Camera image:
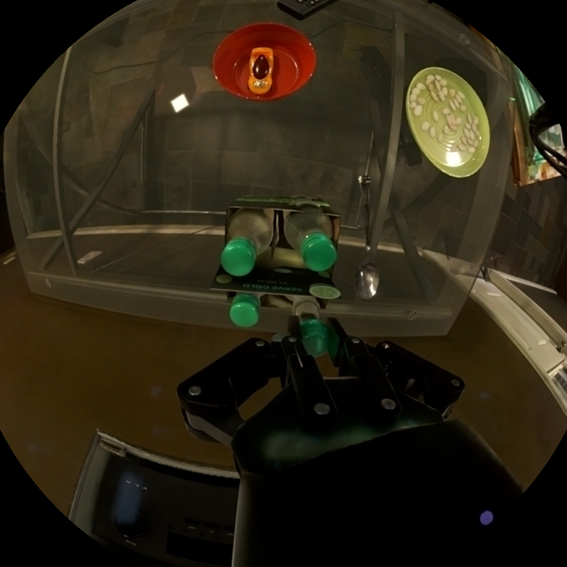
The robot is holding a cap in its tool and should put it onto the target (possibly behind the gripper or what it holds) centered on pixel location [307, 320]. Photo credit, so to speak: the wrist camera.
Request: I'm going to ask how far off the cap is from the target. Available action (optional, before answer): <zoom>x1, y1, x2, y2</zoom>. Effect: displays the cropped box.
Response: <zoom>260, 260, 360, 360</zoom>
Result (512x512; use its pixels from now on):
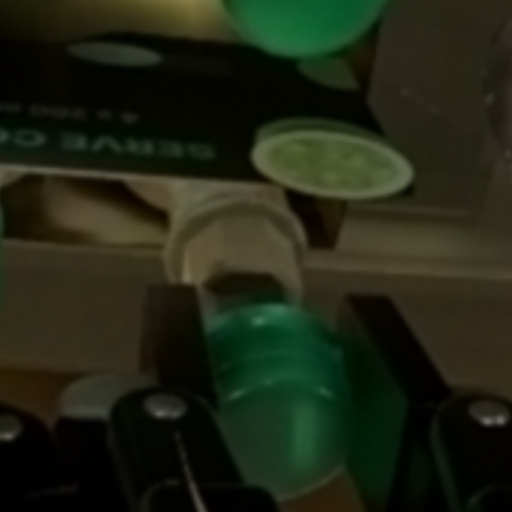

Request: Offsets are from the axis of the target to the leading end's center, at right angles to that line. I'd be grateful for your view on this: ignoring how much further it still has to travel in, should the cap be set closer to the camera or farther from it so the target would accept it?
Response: farther

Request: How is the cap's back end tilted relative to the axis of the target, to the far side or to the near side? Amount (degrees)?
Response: near side, 1.6°
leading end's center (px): (258, 367)
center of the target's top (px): (244, 309)
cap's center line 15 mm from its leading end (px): (270, 436)
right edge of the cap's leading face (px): (341, 352)
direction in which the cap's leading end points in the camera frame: [-0.01, -0.48, 0.88]
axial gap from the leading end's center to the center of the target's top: 20.9 mm
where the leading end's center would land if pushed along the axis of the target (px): (243, 281)
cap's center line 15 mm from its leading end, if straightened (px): (270, 438)
